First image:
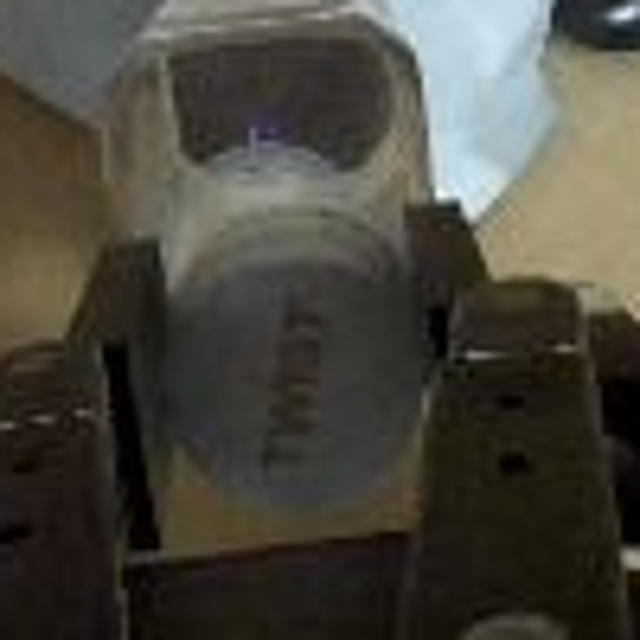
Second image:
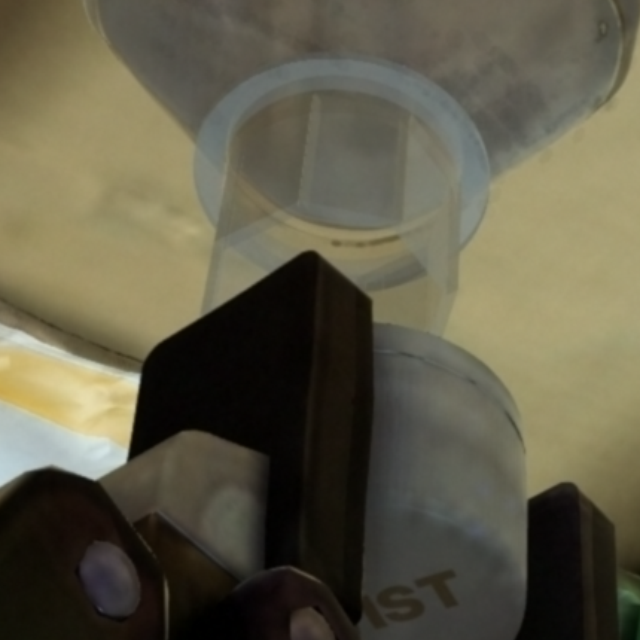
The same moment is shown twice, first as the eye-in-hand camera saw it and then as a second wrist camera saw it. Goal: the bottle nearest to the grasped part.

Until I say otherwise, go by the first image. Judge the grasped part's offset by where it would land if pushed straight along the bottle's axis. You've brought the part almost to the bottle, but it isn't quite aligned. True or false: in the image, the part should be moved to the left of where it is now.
True

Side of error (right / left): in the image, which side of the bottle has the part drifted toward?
Right

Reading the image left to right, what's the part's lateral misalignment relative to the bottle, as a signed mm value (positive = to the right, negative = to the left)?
+4.9 mm

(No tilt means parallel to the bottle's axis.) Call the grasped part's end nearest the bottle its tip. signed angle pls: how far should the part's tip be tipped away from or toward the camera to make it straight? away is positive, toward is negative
-4°

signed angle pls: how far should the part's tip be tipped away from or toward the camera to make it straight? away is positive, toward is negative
-4°

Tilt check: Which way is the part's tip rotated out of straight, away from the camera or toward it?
The tip is rotated 4° away from the camera.

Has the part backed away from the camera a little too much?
No
